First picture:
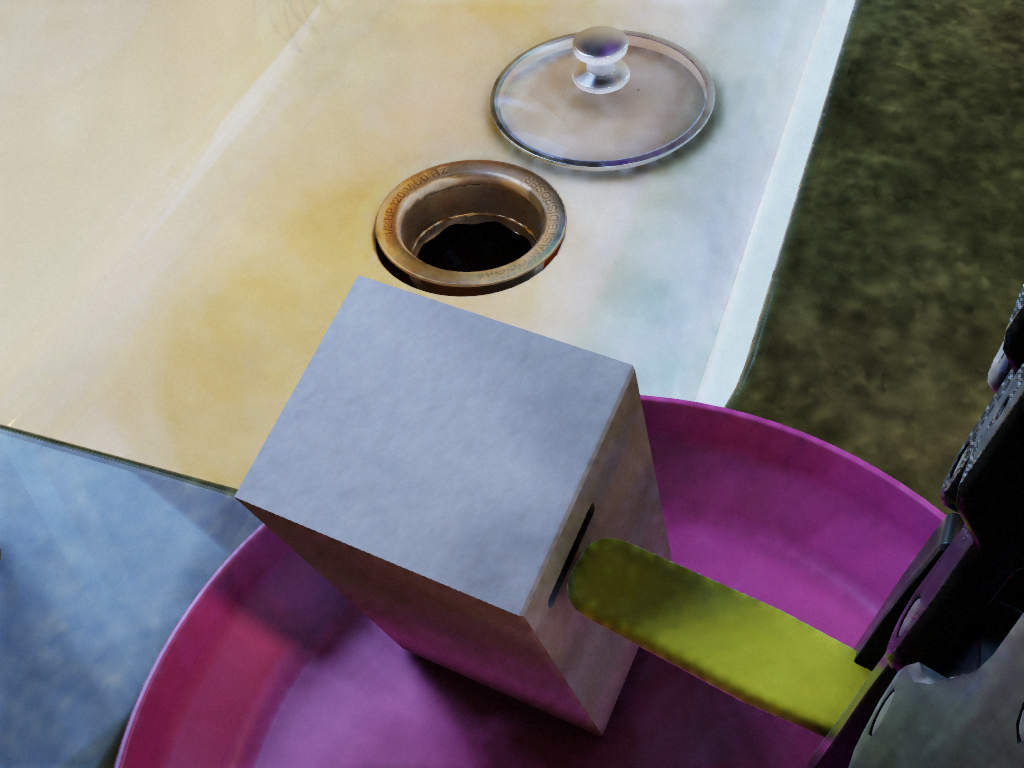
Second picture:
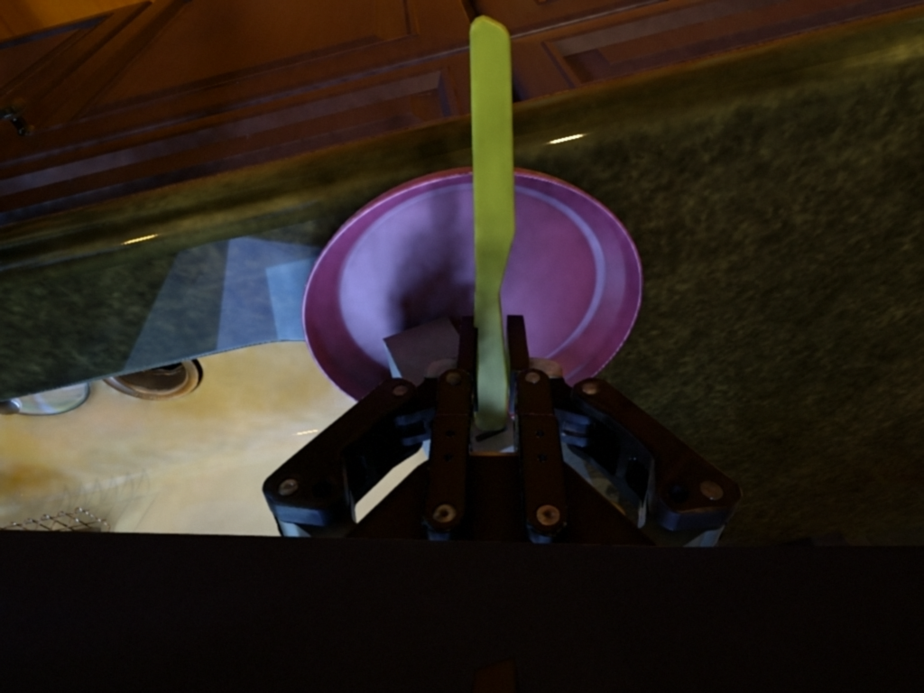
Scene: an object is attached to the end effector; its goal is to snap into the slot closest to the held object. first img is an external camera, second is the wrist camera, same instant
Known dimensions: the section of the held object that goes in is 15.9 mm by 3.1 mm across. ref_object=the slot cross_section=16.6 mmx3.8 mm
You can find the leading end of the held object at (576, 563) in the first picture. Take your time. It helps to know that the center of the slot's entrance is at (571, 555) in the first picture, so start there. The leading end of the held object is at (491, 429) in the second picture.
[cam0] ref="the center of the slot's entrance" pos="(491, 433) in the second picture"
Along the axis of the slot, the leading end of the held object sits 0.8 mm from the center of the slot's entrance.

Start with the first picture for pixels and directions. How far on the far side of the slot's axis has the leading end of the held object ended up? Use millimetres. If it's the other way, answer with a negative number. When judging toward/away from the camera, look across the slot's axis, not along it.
1.5
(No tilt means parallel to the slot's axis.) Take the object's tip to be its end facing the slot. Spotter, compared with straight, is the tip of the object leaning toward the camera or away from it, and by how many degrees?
Toward the camera, 5°
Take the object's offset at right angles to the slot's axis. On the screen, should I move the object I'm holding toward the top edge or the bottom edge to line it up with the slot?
top
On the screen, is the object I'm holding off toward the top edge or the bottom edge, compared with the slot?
bottom
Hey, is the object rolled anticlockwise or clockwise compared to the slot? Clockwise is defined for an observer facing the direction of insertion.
Clockwise
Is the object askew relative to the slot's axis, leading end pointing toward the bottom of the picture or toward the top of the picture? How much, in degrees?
Up, 5°
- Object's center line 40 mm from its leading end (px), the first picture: (835, 692)
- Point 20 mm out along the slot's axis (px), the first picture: (701, 605)
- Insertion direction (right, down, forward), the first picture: [-0.89, -0.31, 0.33]
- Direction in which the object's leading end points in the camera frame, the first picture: [-0.88, -0.40, 0.26]
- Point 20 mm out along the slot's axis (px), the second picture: (490, 408)
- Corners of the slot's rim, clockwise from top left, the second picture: (474, 436), (505, 423), (508, 429), (477, 442)
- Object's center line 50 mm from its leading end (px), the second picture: (490, 349)
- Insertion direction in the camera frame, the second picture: [0.06, 0.68, 0.73]
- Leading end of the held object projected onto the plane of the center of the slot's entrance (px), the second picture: (491, 430)
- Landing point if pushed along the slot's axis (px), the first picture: (571, 561)
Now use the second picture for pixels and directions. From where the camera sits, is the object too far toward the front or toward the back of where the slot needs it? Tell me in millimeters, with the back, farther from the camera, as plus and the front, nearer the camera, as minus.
+1.7 mm
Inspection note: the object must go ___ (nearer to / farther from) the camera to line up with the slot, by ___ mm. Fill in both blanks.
Nearer to, 1.7 mm
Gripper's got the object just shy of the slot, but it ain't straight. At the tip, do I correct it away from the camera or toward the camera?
Away
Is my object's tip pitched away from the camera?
No.
